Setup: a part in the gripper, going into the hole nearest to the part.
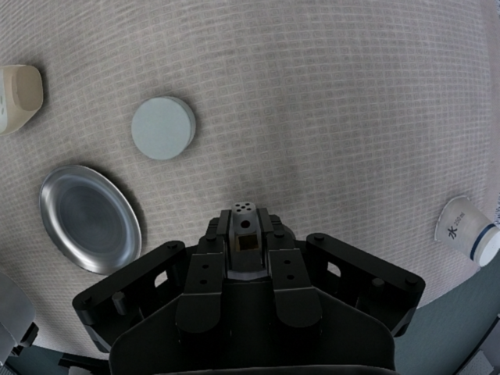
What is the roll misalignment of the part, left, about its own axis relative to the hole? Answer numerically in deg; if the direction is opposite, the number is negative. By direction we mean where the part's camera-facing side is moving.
-6
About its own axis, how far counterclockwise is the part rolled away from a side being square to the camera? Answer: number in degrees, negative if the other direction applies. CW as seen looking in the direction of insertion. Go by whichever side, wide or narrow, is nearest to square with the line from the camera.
5
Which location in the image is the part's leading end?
(244, 227)
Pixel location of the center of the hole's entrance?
(250, 241)
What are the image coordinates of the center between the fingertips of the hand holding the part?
(245, 227)
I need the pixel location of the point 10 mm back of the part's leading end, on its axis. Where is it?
(243, 215)
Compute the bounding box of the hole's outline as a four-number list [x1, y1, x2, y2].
[237, 233, 264, 250]
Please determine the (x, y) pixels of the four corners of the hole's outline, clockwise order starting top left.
(238, 236), (262, 233), (264, 247), (237, 250)
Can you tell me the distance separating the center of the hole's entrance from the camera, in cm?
17.9 cm
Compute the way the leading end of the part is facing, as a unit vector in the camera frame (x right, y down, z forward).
[0.04, 0.90, 0.43]
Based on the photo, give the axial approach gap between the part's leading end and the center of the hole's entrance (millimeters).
14.7
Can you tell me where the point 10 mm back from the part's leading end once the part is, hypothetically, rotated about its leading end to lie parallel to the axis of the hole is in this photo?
(242, 215)
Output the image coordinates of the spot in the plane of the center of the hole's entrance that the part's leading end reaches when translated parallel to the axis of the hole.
(247, 244)
